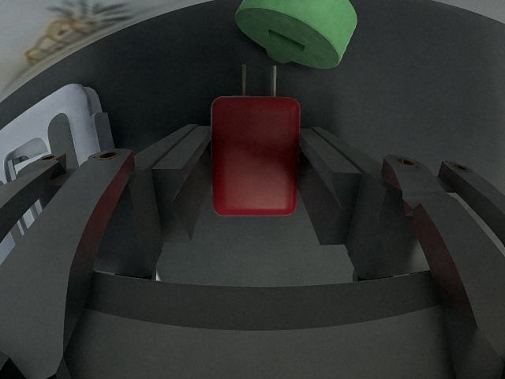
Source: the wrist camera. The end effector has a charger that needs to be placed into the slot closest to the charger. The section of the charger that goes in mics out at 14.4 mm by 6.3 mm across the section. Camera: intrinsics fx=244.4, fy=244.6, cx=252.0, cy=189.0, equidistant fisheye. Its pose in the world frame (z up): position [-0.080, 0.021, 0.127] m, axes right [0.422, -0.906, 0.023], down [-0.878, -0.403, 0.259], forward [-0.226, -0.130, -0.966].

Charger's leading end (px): (258, 65)
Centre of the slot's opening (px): (286, 40)
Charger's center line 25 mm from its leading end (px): (258, 123)
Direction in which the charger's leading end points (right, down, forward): [0.01, -0.97, -0.26]
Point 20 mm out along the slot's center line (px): (264, 83)
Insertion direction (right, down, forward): [0.42, -0.88, -0.23]
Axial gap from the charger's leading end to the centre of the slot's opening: 12 mm
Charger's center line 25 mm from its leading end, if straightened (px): (233, 117)

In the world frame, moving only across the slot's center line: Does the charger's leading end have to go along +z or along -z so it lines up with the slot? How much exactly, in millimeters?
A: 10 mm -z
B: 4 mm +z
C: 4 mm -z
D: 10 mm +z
D

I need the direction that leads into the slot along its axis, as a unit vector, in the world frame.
[1.00, 0.00, 0.00]

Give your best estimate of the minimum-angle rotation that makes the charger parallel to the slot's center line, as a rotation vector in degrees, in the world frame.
[0, 0, -25]

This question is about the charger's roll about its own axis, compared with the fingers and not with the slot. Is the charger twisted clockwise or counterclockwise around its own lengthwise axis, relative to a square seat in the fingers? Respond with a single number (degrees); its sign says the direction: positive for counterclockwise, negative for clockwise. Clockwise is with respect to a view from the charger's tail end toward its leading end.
-3

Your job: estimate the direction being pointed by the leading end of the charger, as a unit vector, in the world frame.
[0.91, 0.42, 0.00]

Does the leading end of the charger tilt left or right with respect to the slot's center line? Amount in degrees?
25° left

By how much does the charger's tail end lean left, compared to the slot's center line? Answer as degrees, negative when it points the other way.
-25

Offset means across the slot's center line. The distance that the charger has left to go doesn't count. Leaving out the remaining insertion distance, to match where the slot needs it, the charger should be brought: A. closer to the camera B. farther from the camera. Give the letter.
A

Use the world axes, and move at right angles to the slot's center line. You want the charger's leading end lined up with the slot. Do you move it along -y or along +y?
-y
